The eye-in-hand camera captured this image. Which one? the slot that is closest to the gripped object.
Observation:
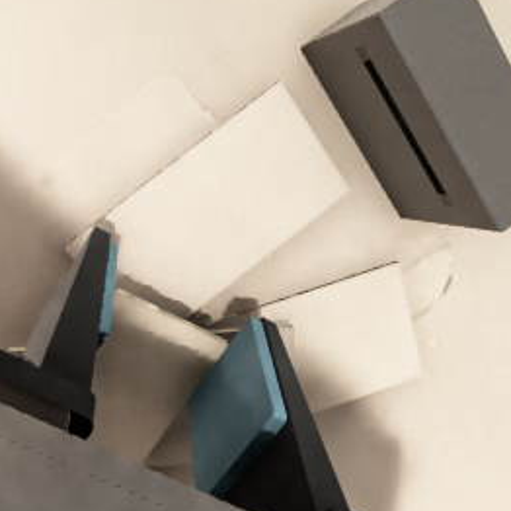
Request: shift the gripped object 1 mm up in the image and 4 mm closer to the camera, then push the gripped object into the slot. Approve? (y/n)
No. Swing the gripped object's tail end 17.6° up in the image and 22.4° closer to the camera, pivoting on its leading end. Roll it 11.9° counterclockwise, as seen from its tail end. Then make that move, and guide it straight in.
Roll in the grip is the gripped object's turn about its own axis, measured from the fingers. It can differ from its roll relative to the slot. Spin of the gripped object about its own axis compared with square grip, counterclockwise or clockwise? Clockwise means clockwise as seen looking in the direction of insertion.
Clockwise
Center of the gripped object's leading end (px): [167, 313]
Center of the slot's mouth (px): [405, 129]
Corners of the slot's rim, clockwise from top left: [363, 61], [370, 59], [446, 194], [438, 193]
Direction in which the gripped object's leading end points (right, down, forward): [0.54, -0.78, -0.31]
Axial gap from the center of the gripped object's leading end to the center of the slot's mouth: 71 mm
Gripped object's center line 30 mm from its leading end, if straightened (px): [64, 390]
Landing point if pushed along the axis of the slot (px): [402, 137]
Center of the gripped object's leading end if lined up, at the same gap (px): [164, 309]
